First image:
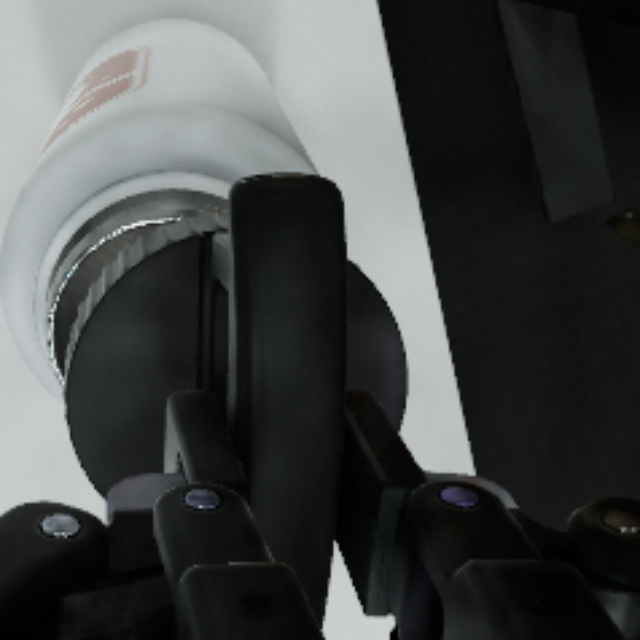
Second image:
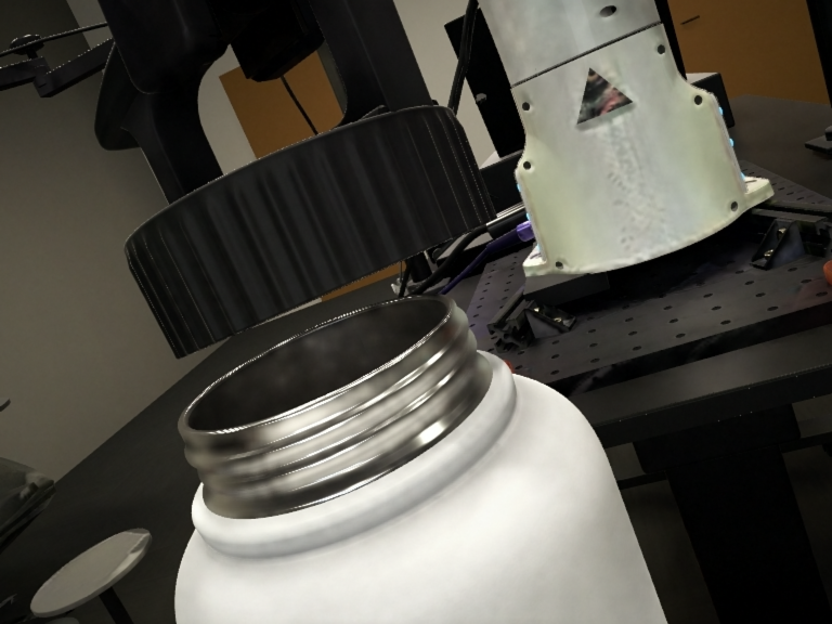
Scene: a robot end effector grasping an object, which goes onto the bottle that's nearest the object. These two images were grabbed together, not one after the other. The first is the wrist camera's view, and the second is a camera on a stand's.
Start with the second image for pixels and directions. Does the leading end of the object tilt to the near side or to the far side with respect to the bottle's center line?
Near side

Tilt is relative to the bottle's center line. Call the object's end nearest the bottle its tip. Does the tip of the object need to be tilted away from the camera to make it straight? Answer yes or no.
yes

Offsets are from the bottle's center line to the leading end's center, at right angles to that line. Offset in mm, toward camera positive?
-5.3 mm

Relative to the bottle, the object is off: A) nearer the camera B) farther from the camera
B

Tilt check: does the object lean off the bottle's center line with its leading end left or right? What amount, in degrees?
0 degrees
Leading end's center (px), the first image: (221, 366)
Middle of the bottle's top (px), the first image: (172, 339)
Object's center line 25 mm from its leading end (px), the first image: (240, 405)
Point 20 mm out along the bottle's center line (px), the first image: (172, 376)
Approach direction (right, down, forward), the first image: [0.06, -0.46, 0.88]
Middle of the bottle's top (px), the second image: (316, 354)
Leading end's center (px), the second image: (341, 287)
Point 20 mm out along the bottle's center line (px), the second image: (273, 260)
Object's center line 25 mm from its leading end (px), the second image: (289, 172)
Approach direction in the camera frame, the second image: [0.37, 0.90, 0.23]
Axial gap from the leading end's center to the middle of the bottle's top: 9.2 mm
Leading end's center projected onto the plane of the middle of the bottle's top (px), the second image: (359, 328)
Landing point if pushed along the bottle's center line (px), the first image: (219, 349)
